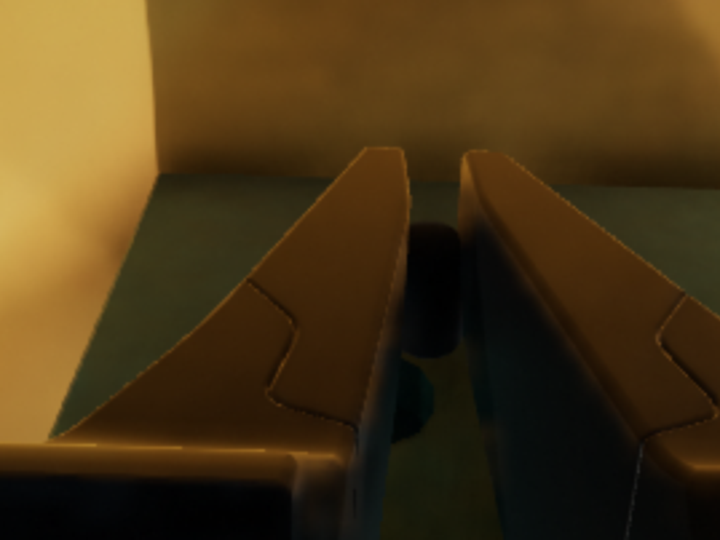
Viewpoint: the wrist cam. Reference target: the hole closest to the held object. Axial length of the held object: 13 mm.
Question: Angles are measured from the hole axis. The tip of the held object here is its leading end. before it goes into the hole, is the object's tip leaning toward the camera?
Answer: yes
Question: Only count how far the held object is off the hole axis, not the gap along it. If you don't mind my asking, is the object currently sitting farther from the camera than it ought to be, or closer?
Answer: farther
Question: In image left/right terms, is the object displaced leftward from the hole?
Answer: No
